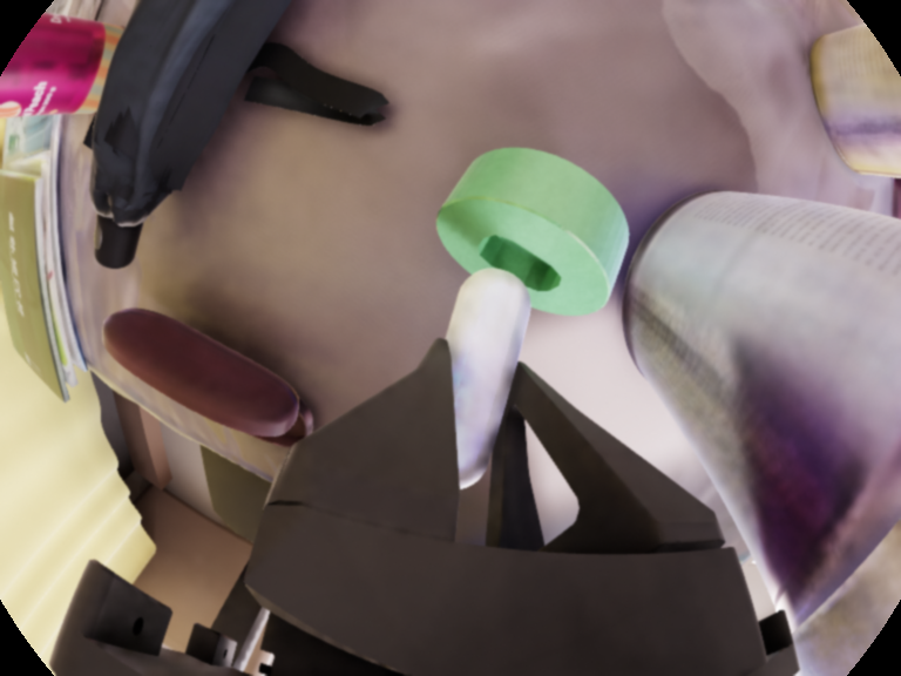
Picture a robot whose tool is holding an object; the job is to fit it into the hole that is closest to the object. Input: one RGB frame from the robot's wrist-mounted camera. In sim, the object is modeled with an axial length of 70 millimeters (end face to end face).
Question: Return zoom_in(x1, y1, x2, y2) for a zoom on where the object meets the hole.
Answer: zoom_in(320, 210, 640, 530)
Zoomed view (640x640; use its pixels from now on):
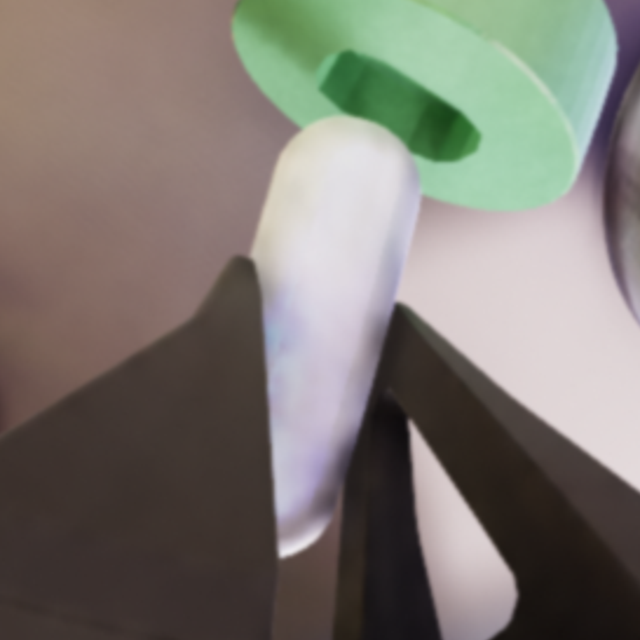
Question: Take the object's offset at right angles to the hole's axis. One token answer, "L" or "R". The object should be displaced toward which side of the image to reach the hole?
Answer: R
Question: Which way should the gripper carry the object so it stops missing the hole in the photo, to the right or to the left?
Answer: It should carry it to the right.
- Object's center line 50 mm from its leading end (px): (279, 431)
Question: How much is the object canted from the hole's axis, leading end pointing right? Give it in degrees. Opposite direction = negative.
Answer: -13
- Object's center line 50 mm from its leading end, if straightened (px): (210, 406)
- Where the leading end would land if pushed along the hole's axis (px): (375, 101)
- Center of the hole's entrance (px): (396, 110)
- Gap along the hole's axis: 0.0048 m
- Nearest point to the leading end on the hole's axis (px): (383, 133)
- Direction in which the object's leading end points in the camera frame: [0.27, -0.96, 0.10]
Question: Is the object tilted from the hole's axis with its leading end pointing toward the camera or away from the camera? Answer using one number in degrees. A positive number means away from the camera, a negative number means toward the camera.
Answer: -6
